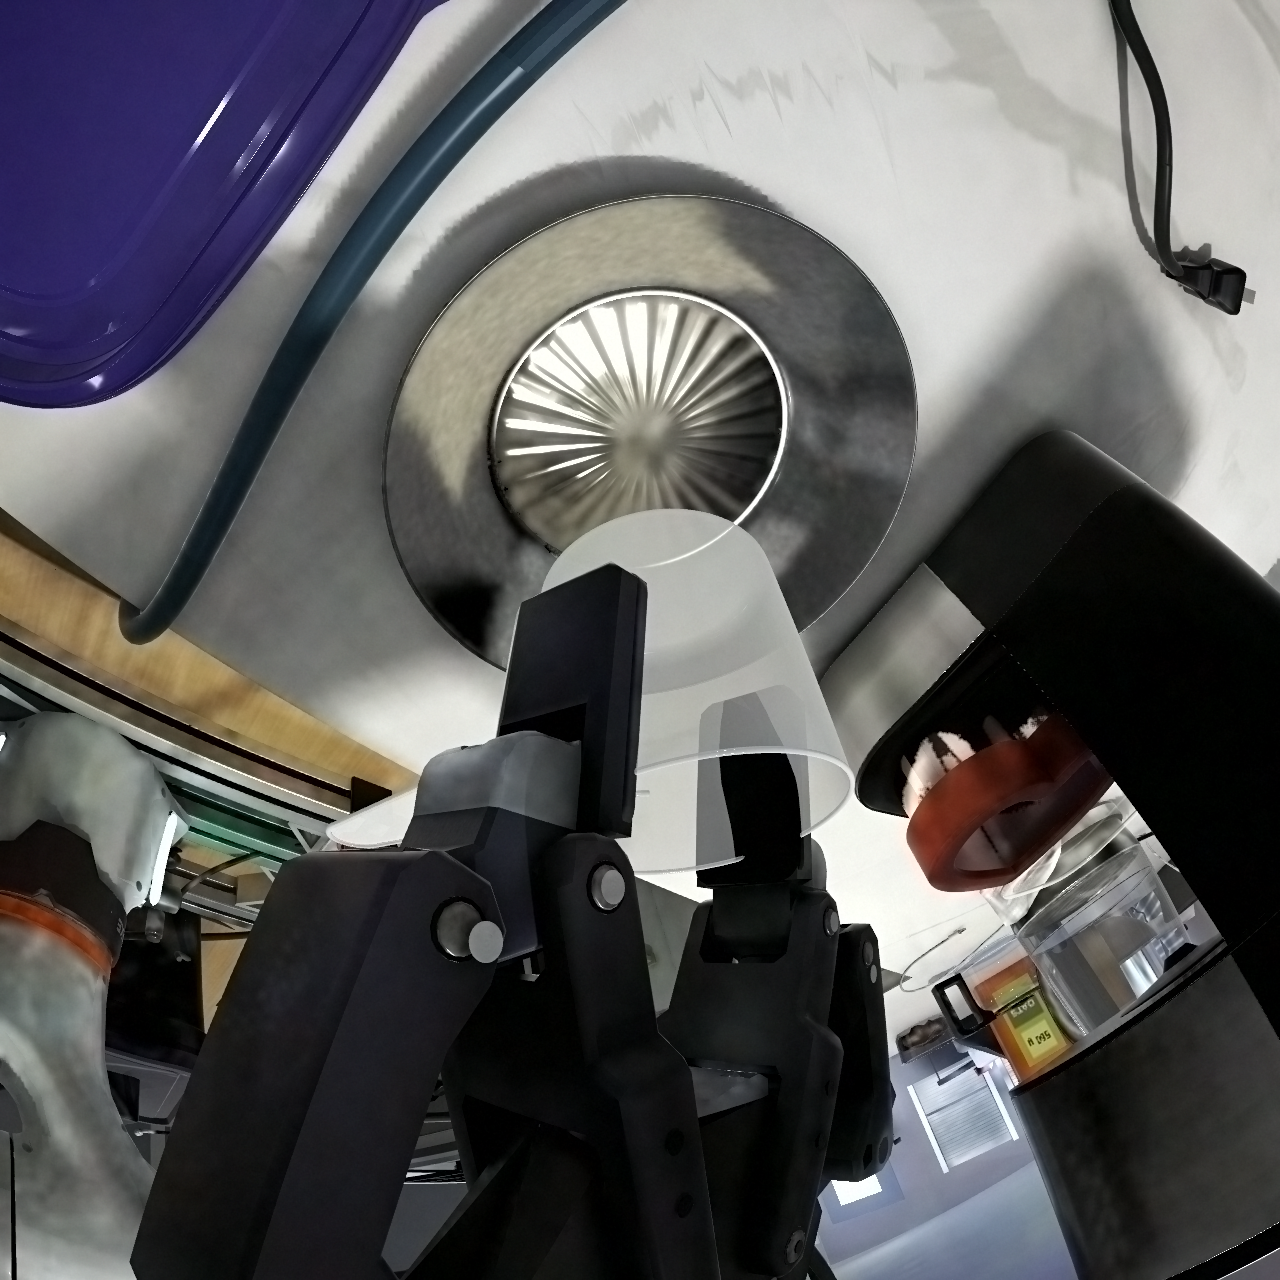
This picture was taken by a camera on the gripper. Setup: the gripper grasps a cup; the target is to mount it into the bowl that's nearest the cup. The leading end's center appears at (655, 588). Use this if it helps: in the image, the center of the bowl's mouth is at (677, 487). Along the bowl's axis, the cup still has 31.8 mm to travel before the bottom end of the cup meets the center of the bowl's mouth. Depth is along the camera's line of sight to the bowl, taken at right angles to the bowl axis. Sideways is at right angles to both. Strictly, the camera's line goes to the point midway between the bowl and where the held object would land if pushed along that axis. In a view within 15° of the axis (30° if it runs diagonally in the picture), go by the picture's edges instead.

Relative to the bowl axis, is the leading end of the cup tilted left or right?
right
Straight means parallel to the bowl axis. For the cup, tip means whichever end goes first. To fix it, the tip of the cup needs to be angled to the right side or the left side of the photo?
It needs to be angled to the left side.
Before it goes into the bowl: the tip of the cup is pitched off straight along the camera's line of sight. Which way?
Toward the lens
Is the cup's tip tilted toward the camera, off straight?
Yes.
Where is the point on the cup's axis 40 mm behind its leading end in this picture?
(693, 778)
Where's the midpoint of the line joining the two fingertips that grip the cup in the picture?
(678, 643)
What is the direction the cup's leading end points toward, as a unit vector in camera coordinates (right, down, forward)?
[-0.14, -0.79, 0.60]
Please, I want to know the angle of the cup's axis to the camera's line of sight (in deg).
49 degrees
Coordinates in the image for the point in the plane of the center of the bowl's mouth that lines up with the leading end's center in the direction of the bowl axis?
(618, 509)
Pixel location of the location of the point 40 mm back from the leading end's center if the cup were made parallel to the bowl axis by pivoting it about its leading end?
(726, 744)
